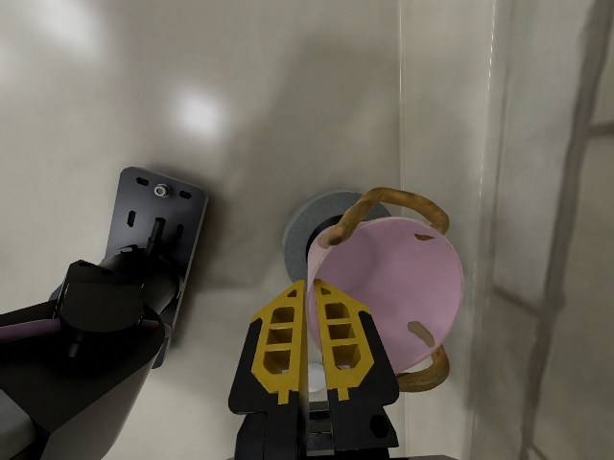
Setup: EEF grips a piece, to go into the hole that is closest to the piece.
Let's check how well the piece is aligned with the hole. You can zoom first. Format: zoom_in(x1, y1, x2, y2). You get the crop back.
zoom_in(270, 200, 470, 400)
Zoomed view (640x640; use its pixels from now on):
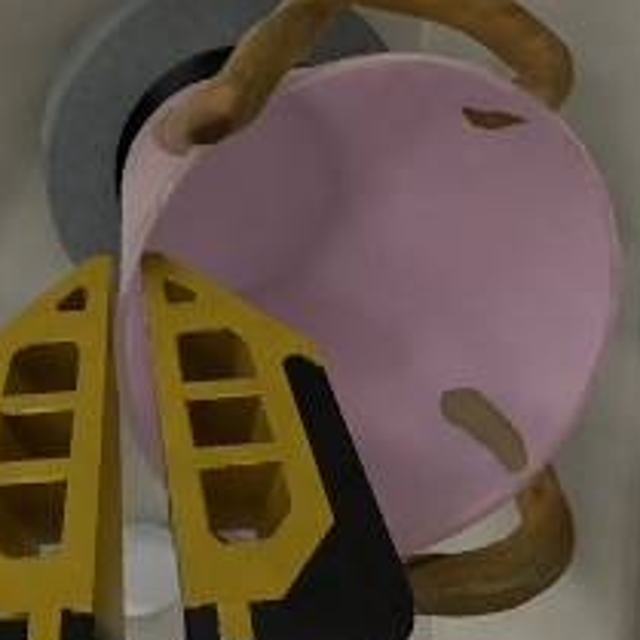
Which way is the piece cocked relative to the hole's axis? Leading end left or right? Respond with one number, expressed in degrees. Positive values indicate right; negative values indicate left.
-0.8
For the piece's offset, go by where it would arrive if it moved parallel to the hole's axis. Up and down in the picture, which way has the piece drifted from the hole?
Down
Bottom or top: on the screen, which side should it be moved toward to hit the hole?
top
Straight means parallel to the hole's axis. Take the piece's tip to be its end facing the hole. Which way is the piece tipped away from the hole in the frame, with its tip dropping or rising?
dropping
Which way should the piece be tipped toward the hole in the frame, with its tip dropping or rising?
rising
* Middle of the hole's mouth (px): (236, 166)
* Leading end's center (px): (232, 186)
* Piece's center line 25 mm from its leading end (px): (260, 212)
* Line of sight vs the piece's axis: 24.1°
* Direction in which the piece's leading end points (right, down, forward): [-0.15, -0.16, 0.98]
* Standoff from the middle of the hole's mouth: 5.8 mm
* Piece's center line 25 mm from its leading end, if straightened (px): (258, 219)
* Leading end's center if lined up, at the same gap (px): (241, 173)
